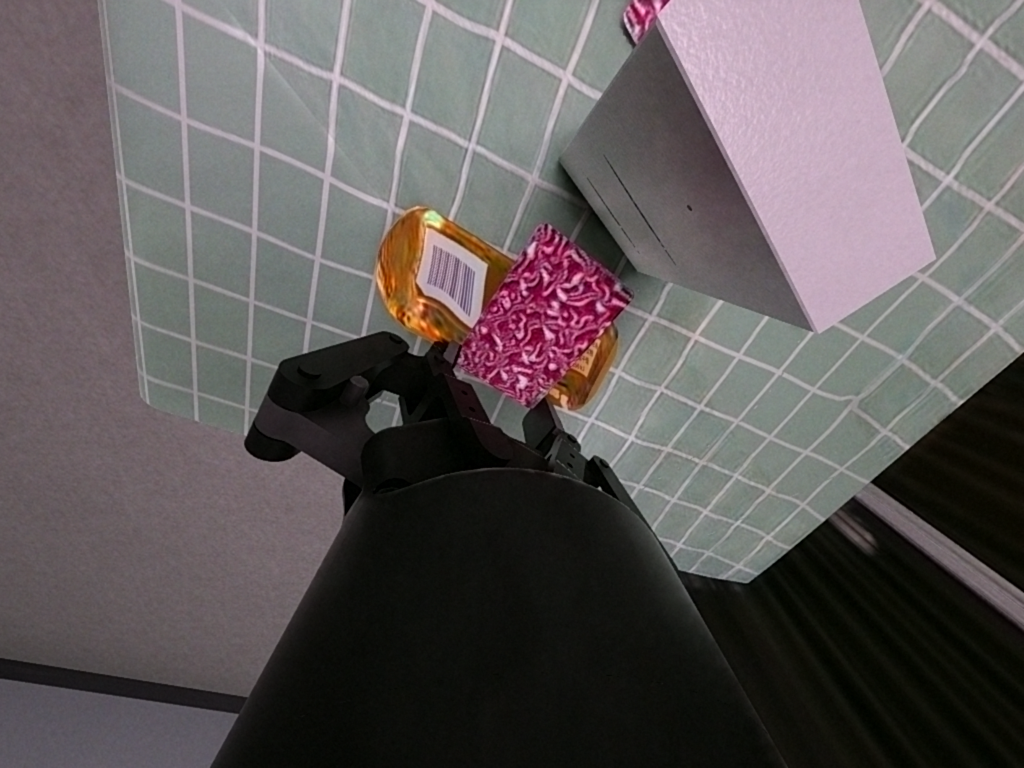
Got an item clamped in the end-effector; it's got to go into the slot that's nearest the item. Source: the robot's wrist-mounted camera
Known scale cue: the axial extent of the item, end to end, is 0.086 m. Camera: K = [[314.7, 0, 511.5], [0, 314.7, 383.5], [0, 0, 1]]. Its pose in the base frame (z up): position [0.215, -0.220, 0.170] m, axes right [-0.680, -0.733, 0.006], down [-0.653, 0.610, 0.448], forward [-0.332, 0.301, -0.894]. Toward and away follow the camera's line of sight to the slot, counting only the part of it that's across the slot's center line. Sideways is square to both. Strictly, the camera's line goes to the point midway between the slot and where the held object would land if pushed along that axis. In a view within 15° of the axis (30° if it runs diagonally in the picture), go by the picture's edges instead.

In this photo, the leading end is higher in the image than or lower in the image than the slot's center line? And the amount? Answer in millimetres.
0 mm
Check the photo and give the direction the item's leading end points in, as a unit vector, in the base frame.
[0.23, -0.97, 0.12]
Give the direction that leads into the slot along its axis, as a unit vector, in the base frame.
[0.00, -1.00, 0.00]
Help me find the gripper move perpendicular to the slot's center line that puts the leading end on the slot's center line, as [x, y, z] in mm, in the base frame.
[0.7, 0.0, 1.8]
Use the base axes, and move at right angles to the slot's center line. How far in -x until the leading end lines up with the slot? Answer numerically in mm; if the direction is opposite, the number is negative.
-1
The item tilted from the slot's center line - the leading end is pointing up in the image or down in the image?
up
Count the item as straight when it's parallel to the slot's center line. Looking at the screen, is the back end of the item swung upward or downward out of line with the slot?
downward
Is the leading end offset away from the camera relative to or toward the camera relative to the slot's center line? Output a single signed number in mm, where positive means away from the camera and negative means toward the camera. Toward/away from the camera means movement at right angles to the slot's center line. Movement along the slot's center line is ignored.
2
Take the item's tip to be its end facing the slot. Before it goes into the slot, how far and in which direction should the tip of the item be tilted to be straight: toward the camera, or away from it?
10° away from the camera
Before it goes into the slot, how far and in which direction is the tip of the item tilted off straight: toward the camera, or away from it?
10° toward the camera
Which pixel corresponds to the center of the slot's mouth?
[641, 213]
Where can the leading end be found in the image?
[592, 258]
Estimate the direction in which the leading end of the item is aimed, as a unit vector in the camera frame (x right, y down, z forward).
[0.55, -0.69, -0.47]
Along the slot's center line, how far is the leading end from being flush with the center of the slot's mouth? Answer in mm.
26 mm
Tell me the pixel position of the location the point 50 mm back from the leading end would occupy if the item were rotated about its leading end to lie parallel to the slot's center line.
[512, 330]
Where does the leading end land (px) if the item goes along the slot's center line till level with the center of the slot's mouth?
[640, 214]
